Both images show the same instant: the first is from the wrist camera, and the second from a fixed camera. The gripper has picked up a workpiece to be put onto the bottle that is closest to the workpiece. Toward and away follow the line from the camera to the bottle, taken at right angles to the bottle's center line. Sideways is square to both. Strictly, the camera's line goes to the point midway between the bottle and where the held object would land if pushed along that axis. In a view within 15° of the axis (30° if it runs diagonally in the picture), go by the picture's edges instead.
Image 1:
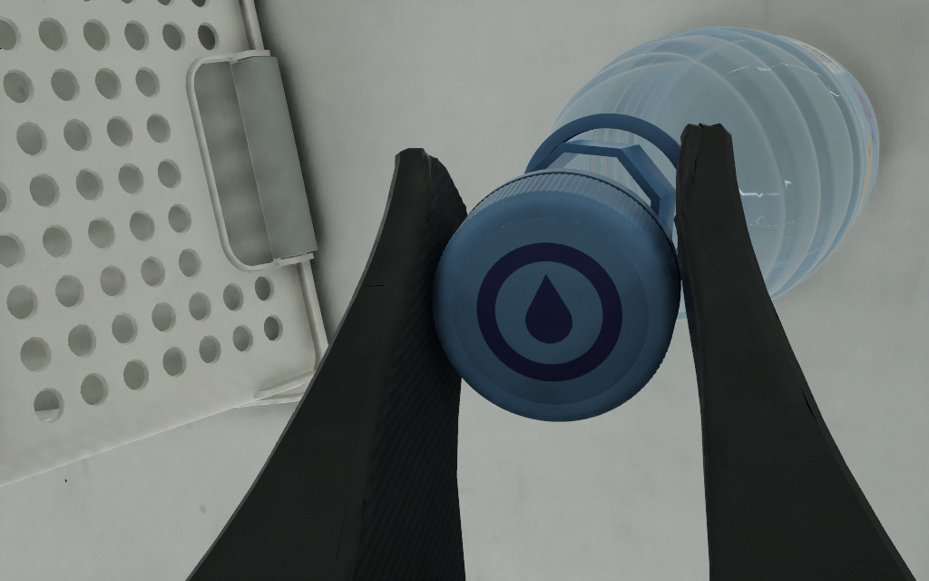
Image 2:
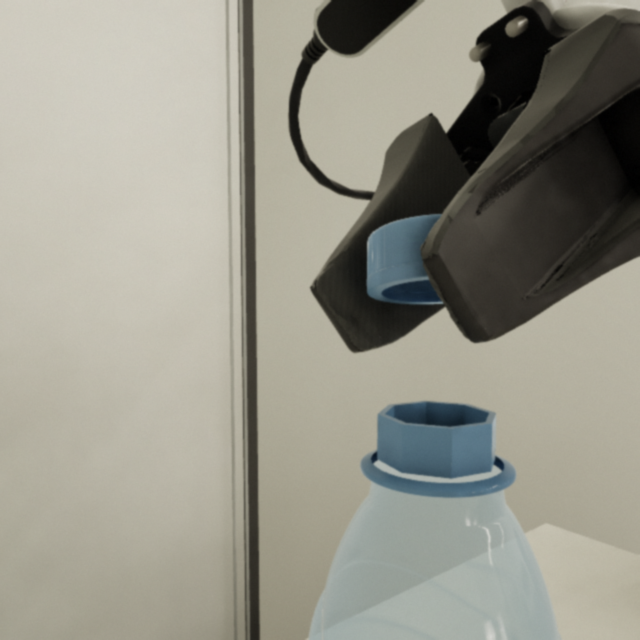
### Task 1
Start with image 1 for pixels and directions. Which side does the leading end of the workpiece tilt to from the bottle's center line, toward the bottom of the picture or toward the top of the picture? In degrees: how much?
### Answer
Up, 11°
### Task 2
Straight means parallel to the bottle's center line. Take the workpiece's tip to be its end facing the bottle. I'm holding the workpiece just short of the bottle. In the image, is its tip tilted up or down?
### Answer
Up
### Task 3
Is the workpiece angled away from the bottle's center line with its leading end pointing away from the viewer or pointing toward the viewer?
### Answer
Away
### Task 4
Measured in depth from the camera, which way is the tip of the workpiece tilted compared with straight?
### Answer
Away from the camera
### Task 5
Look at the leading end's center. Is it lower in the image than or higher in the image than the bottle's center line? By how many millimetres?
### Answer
Lower, 7.0 mm
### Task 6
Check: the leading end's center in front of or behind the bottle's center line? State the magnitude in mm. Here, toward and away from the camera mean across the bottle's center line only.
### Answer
In front, 3.5 mm
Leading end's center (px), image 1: (563, 281)
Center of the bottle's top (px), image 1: (584, 219)
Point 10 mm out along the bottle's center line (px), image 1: (562, 228)
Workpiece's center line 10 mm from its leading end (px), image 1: (552, 305)
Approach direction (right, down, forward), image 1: [0.44, -0.19, 0.88]
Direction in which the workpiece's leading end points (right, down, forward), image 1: [0.23, -0.30, 0.92]
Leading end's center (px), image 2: (437, 291)
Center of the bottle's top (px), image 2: (436, 413)
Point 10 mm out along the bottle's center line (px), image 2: (437, 367)
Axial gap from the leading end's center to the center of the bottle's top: 25.8 mm
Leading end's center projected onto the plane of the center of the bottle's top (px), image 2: (435, 405)
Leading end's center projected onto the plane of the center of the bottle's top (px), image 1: (621, 251)
